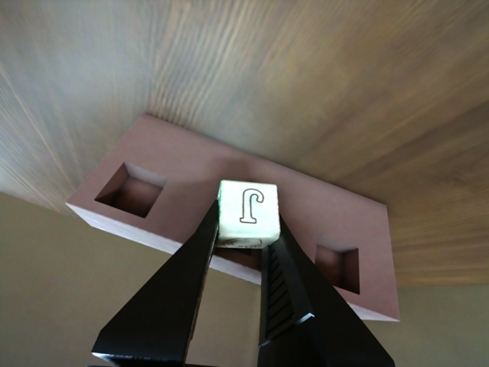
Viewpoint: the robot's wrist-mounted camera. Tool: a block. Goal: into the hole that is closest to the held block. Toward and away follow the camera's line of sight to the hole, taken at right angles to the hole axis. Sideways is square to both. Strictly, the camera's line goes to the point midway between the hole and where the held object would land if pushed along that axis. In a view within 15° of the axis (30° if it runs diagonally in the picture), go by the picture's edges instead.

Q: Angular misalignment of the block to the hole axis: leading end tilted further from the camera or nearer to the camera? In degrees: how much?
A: 4° further

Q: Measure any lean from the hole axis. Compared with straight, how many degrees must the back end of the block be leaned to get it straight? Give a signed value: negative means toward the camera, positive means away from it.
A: +4°

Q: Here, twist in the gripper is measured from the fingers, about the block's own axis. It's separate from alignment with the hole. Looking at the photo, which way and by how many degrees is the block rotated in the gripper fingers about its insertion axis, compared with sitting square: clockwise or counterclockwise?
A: counterclockwise, 7°

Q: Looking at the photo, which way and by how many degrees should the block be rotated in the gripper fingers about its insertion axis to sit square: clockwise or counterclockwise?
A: clockwise, 7°

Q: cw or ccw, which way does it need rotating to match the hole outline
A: cw

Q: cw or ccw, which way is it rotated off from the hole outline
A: ccw

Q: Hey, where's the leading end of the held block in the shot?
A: [239, 223]

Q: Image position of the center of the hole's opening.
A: [238, 226]

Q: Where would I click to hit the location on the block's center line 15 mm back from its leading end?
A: [244, 216]

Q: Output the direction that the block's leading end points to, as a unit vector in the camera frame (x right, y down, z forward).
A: [-0.20, 0.45, 0.87]

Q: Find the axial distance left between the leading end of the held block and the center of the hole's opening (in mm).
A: 4.0

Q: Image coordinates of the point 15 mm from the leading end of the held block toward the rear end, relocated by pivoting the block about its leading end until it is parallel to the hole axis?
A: [245, 214]

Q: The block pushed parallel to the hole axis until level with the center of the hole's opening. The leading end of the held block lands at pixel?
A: [238, 225]
